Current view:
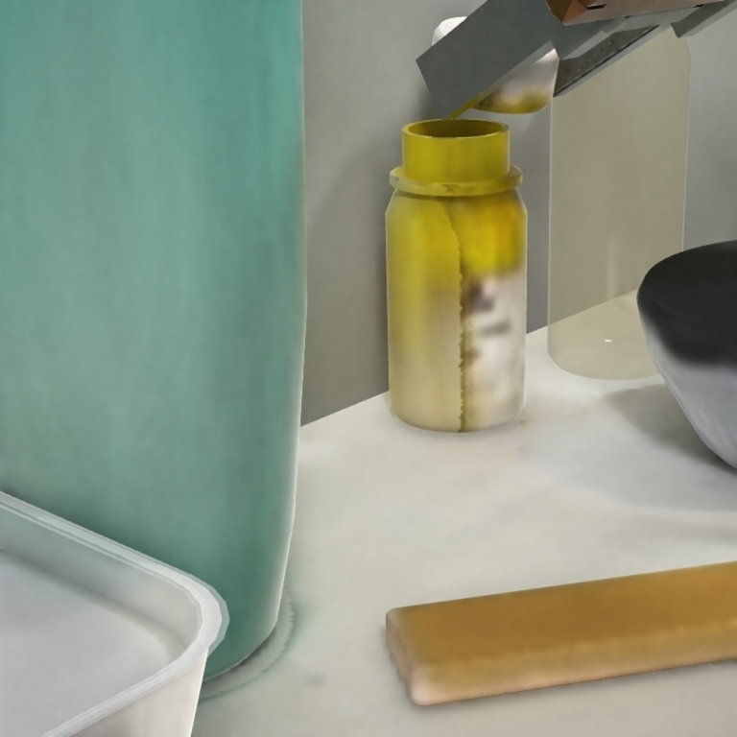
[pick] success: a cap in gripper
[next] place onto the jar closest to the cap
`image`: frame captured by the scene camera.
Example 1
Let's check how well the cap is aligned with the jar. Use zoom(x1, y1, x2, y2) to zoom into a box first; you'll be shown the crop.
zoom(320, 0, 590, 270)
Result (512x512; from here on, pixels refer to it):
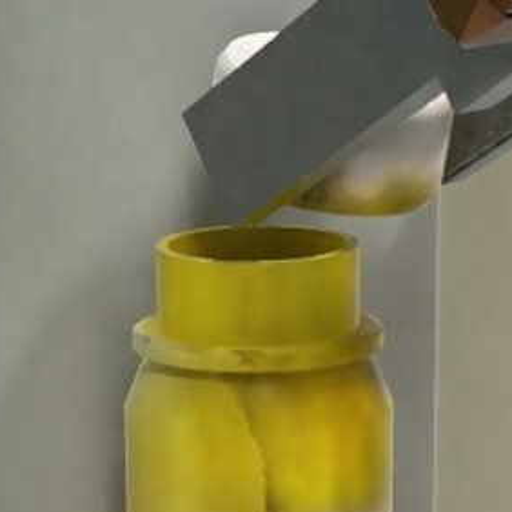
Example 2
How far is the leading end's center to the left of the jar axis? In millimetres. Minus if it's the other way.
-7.9
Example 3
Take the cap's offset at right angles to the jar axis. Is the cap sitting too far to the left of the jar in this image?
No
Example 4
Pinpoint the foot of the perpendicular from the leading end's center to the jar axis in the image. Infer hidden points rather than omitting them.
(256, 186)
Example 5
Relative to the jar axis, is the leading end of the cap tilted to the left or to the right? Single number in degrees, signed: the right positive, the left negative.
-11
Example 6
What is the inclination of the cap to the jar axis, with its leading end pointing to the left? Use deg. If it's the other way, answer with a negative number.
11
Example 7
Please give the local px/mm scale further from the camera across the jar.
1.5
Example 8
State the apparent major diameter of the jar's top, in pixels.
203 px
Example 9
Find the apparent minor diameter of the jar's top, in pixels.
39 px
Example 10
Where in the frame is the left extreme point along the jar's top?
(155, 244)
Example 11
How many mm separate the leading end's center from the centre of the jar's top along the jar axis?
7.3 mm
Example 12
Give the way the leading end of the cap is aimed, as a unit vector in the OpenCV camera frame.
[-0.15, 0.86, 0.49]
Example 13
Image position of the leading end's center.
(318, 173)
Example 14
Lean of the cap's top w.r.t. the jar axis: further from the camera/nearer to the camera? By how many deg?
nearer, 9°
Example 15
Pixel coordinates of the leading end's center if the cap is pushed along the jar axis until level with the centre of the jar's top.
(318, 229)
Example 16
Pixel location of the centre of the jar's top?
(257, 243)
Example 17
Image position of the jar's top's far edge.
(258, 224)
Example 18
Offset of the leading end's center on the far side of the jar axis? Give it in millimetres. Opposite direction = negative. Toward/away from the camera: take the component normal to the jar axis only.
8.9
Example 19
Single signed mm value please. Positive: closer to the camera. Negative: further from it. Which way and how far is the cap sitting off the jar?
-8.9
